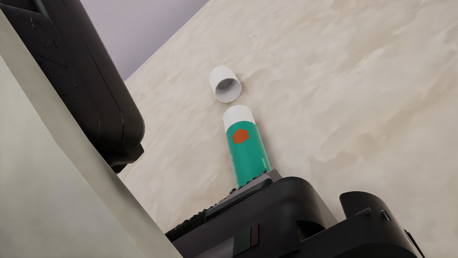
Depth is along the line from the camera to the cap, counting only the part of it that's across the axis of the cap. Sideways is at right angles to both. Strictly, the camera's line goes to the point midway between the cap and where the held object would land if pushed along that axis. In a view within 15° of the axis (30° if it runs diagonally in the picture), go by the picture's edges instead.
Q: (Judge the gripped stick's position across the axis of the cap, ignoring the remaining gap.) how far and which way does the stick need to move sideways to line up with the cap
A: 2.8 mm right

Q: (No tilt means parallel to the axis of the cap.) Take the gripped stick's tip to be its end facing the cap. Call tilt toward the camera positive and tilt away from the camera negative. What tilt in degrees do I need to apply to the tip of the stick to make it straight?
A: -5°

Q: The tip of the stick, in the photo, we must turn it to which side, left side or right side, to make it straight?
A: left

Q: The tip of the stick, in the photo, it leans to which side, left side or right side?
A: right

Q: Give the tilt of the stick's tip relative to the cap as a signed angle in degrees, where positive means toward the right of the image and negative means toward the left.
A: +8°
